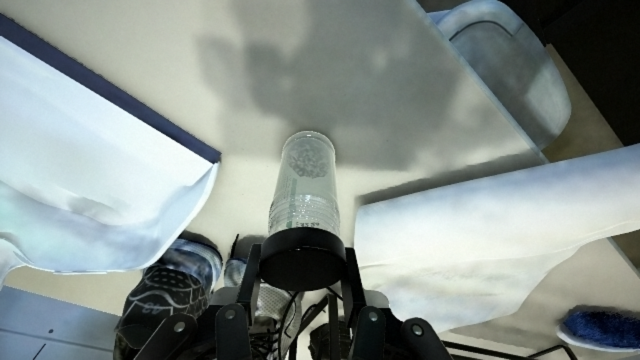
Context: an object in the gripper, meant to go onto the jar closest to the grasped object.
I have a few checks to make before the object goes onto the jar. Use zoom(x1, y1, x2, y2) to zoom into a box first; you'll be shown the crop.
zoom(210, 180, 340, 310)
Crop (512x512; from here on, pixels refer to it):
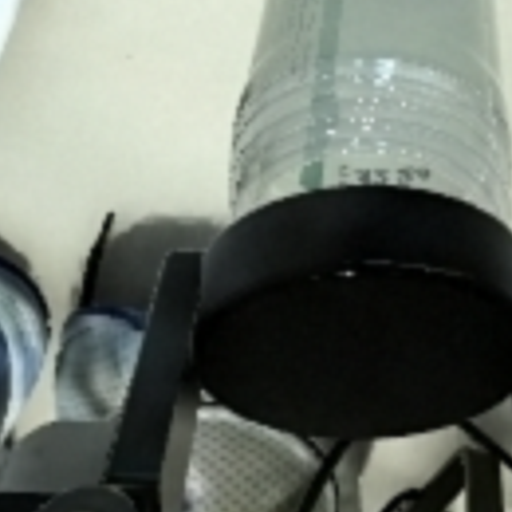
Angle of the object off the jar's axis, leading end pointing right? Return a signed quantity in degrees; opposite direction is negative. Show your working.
Leading end at [366, 284]
10 mm back along its center line: [366, 345]
If it were straight, that would be at [362, 343]
The difference has a component of 4.0 px right
At about 6.98 px/mm, that's 4.0 / 6.98 = 0.6 mm
Its back end leans asin(0.6 / 10) = 3° that way, so its leading end points left
So: -3
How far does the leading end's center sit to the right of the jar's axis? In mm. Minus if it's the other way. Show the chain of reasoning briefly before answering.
Leading end at [366, 284], jar at [367, 239]
Gap along the axis ≈ 8.5 mm
Pushed straight on, it lands at [369, 238]
Its miss has a component of 1.9 px right
Scale that way ≈ 6.35 px/mm
Offset = 1.9 / 6.35 = 0.3 mm
So: 0.3
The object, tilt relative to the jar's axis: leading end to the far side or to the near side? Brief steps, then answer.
If it were straight, the object would be seen about 54° from end-on
It's seen about 58° from end-on
Its back end leans 58 - 54 = 4° to the far side, so its leading end points to the near side
So: near side
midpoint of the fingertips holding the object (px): [367, 287]
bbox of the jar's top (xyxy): [231, 143, 503, 318]
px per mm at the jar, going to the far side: 4.0
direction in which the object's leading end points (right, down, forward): [-0.05, -0.68, 0.73]
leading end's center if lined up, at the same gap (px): [364, 284]
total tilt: 5 deg
